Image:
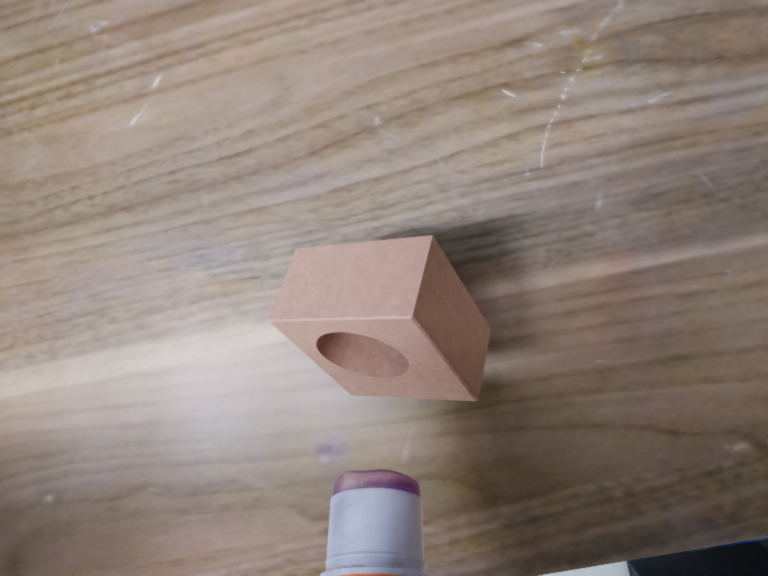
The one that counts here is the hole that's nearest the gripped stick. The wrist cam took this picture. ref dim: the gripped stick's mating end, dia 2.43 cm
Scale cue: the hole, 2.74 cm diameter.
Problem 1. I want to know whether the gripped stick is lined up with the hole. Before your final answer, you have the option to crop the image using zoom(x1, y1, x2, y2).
zoom(230, 246, 560, 576)
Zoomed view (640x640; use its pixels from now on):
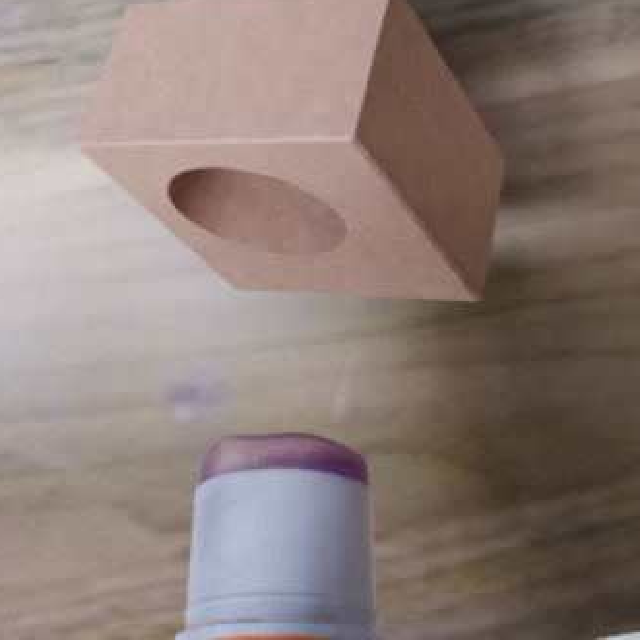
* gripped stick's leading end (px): (283, 452)
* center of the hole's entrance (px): (256, 213)
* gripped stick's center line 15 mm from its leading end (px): (281, 566)
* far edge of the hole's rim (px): (250, 247)
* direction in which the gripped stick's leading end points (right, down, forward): [0.01, -0.82, 0.57]
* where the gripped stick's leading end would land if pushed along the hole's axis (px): (333, 252)
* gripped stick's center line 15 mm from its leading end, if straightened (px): (255, 564)
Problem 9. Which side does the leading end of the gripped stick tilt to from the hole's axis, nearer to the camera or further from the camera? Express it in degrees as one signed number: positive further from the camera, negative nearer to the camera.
5
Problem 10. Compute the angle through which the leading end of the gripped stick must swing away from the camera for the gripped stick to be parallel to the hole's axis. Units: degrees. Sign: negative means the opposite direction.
-5
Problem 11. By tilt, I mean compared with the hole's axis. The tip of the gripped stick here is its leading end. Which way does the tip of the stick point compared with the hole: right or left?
Left
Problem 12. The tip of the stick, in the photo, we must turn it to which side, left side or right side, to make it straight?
right
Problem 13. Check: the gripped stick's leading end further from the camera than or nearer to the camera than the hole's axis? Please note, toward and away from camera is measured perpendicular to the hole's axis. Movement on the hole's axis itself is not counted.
further
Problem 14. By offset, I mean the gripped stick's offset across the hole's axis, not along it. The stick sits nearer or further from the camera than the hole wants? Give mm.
Further, 6.7 mm.
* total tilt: 14°
